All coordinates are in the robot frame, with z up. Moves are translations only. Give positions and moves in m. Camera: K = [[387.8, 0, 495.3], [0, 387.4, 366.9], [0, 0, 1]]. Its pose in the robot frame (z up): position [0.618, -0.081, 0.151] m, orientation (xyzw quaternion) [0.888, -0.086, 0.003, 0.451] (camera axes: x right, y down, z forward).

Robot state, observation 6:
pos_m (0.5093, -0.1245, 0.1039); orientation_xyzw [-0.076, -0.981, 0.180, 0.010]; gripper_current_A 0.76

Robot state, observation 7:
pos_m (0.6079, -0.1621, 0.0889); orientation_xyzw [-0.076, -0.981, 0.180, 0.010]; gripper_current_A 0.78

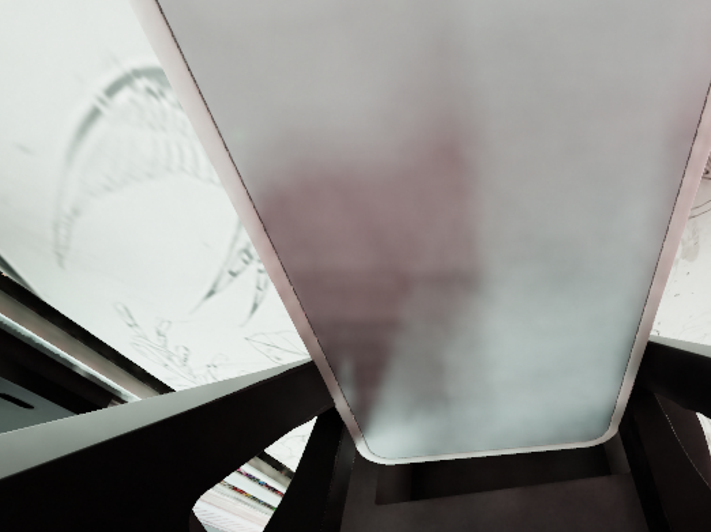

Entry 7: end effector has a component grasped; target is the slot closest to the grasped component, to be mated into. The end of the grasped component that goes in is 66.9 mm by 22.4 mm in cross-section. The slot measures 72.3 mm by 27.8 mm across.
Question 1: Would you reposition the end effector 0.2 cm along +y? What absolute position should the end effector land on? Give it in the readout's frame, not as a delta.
(0.6079, -0.1601, 0.0889)
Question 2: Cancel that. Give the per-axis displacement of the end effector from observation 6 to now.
(0.0986, -0.0376, -0.0150)
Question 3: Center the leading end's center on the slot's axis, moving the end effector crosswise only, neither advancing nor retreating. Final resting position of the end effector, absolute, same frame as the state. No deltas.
(0.6085, -0.1621, 0.0918)
